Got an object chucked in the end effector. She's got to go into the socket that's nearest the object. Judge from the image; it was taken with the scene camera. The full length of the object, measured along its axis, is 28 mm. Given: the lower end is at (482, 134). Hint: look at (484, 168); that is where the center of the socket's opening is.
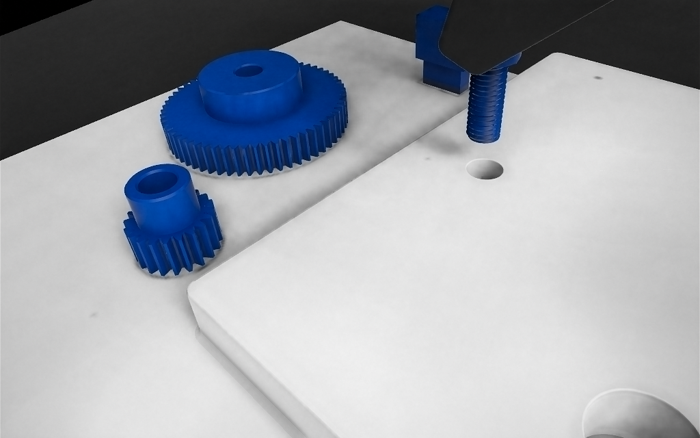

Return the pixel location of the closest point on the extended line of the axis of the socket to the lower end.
(488, 139)
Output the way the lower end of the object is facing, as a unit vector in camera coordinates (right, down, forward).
[0.08, 0.75, 0.65]
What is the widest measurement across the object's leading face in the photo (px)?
34
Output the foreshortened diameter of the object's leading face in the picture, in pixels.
18
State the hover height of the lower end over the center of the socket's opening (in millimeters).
8.5
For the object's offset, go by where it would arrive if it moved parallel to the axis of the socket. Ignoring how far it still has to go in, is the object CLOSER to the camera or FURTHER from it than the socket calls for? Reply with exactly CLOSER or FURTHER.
FURTHER
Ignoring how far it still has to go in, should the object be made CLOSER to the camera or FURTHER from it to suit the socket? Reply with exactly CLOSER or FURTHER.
CLOSER
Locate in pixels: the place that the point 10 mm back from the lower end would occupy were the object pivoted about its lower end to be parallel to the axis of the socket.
(487, 97)
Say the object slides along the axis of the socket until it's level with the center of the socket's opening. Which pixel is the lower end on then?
(479, 163)
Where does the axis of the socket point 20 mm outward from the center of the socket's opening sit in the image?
(493, 96)
